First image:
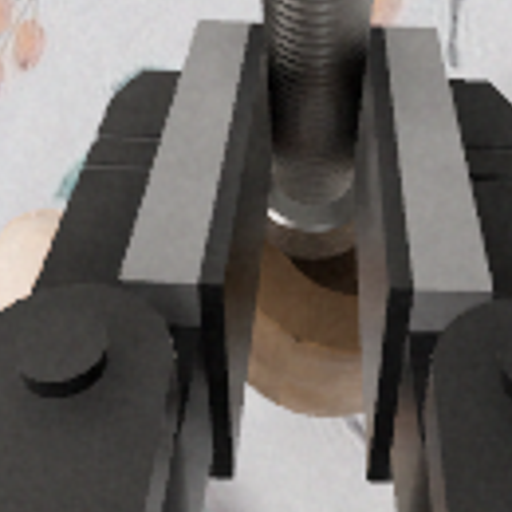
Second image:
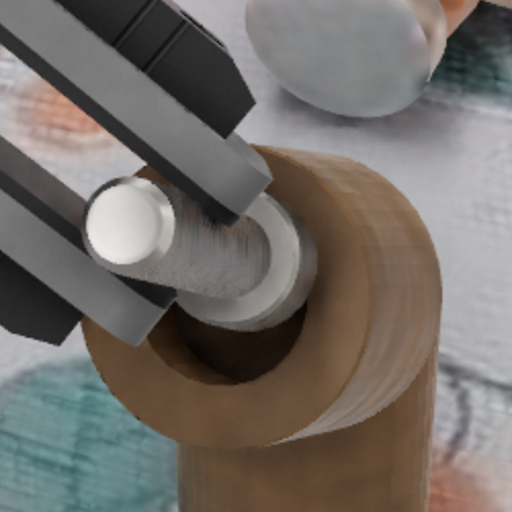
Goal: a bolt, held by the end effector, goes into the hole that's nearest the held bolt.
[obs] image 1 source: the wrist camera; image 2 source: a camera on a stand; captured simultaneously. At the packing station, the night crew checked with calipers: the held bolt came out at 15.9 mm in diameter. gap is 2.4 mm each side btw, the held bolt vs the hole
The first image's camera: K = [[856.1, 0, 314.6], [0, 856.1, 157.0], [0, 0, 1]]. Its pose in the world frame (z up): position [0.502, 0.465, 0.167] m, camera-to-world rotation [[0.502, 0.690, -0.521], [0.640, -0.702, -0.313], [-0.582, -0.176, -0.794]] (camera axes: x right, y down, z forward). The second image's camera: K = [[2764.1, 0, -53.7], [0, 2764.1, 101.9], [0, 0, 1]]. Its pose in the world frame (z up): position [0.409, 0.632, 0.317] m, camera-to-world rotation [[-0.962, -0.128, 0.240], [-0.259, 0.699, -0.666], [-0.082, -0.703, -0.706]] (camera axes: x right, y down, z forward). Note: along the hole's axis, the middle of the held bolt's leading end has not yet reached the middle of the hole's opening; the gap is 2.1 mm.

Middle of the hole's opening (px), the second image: (220,295)
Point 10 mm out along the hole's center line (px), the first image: (366,185)
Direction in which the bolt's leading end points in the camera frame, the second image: [0.35, 0.13, 0.93]
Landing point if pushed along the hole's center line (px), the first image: (311,211)
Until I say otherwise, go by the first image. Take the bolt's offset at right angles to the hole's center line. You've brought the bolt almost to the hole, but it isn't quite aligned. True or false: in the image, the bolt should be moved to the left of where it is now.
False
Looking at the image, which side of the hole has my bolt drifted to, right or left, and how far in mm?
Left, 5.8 mm
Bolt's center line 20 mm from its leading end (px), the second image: (204,248)
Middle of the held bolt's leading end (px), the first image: (312,204)
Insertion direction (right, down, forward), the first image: [-0.10, 0.49, 0.87]
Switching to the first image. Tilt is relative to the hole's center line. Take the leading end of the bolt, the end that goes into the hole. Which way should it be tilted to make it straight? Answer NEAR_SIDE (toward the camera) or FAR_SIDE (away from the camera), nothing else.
NEAR_SIDE
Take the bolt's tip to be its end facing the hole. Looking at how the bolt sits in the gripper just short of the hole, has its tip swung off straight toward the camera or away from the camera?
Its tip has swung 2° away from the camera.
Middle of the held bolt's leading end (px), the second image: (250,261)
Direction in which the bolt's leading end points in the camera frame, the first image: [-0.01, 0.48, 0.88]
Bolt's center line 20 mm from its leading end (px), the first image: (314,125)
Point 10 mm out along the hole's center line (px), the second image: (193,297)
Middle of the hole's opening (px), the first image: (354,220)
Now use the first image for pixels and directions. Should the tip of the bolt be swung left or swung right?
It should be swung left.
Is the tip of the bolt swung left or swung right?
It's swung right.
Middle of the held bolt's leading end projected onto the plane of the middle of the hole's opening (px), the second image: (256,261)
